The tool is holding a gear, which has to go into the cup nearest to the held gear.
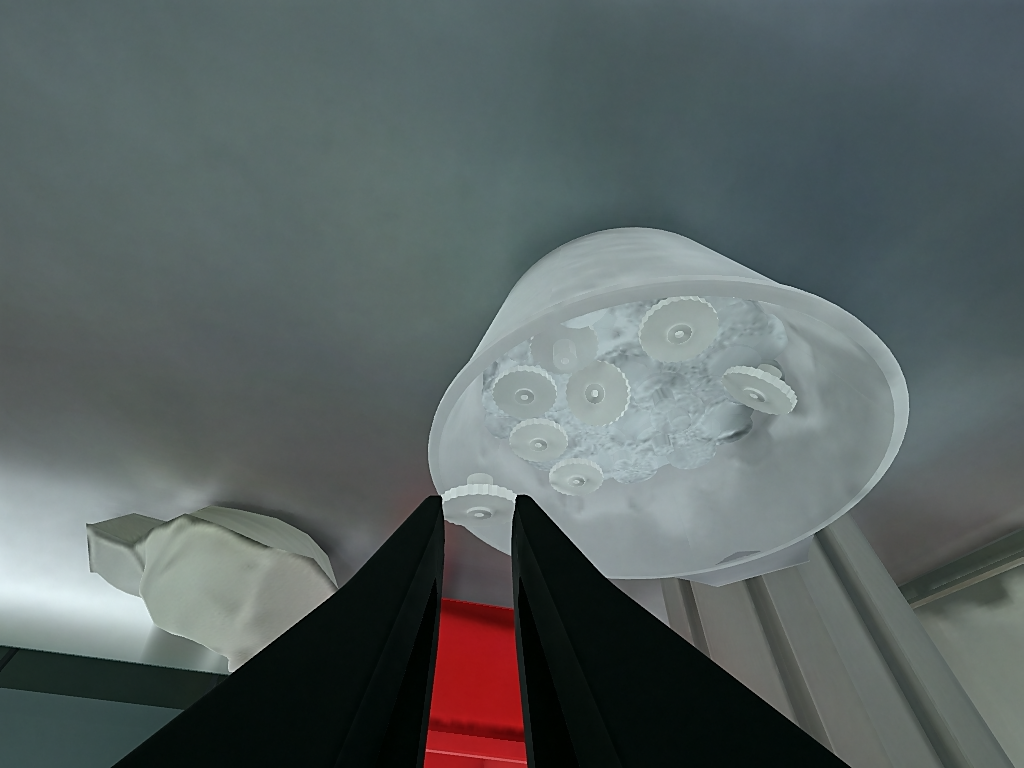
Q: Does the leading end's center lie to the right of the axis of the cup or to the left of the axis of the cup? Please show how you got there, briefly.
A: Leading end at [480, 479], cup at [644, 482]
Gap along the axis ≈ 3.6 mm
Pushed straight in, it lands at [482, 465]
Its miss has a component of 161.6 px left
Scale that way ≈ 4.72 px/mm
Offset = 161.6 / 4.72 = 34.2 mm
So: Left
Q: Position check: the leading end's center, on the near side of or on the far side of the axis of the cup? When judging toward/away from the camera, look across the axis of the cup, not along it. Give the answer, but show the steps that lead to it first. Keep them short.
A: Leading end at [480, 479], cup at [644, 482]
Gap along the axis ≈ 3.6 mm
Pushed straight in, it lands at [482, 465]
Its miss has a component of 20.6 px to the near side
Scale that way ≈ 2.89 px/mm
Offset = 20.6 / 2.89 = 7.1 mm
So: Near side
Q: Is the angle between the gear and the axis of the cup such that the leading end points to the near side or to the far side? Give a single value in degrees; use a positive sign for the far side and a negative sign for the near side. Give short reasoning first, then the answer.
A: Leading end at [480, 479]
10 mm back along its center line: [478, 527]
If it were straight, that would be at [473, 523]
The difference has a component of 4.9 px to the far side
At about 2.97 px/mm, that's 4.9 / 2.97 = 1.6 mm
Its tail end leans asin(1.6 / 10) = 9° that way, so its leading end points to the near side
So: -9
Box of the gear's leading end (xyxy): [467, 473, 492, 484]
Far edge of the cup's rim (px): [629, 576]
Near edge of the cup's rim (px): [675, 297]
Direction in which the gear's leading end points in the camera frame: [-0.03, -0.76, 0.65]
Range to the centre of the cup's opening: 9.3 cm
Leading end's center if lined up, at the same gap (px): [647, 496]
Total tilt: 10°
